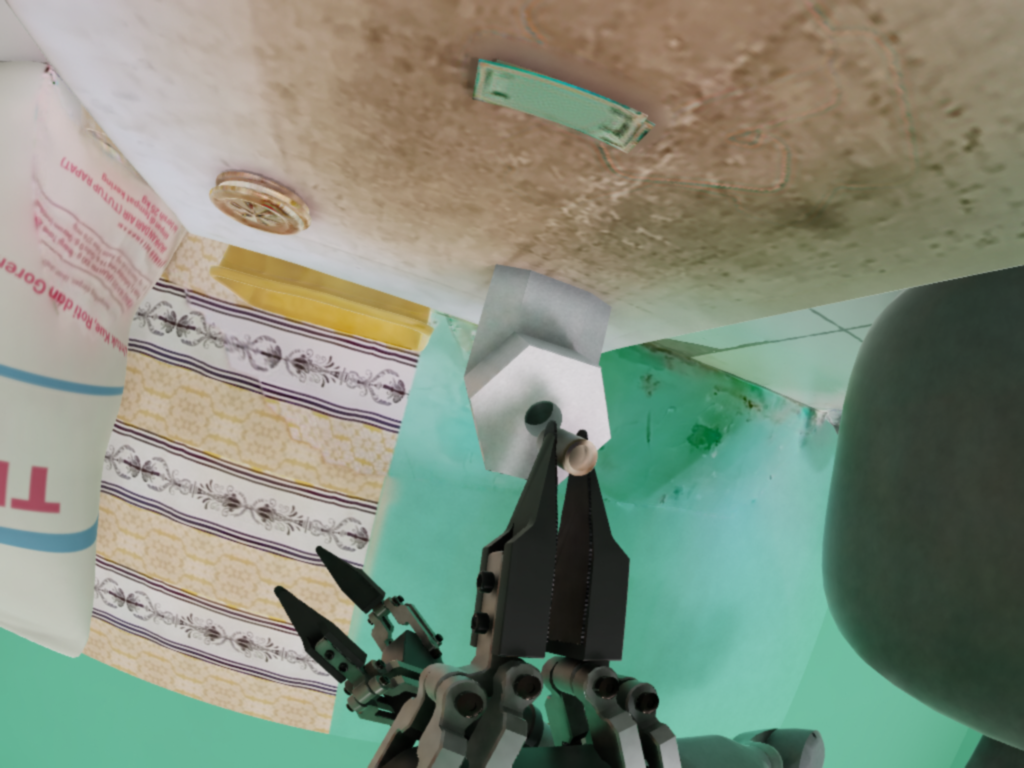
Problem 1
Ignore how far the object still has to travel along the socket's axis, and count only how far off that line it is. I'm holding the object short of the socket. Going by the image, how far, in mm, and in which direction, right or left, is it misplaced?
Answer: 1.0 mm, right
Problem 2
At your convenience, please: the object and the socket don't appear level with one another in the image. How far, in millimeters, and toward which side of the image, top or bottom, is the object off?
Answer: Toward the bottom, 4.8 mm
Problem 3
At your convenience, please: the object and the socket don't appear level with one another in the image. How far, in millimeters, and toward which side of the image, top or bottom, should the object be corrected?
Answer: Toward the top, 4.8 mm
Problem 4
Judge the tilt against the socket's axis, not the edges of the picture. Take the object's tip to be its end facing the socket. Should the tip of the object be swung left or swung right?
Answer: It should be swung right.
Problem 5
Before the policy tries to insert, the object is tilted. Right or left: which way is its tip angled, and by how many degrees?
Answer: Left, 8 degrees
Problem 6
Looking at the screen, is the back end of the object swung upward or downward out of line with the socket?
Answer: upward
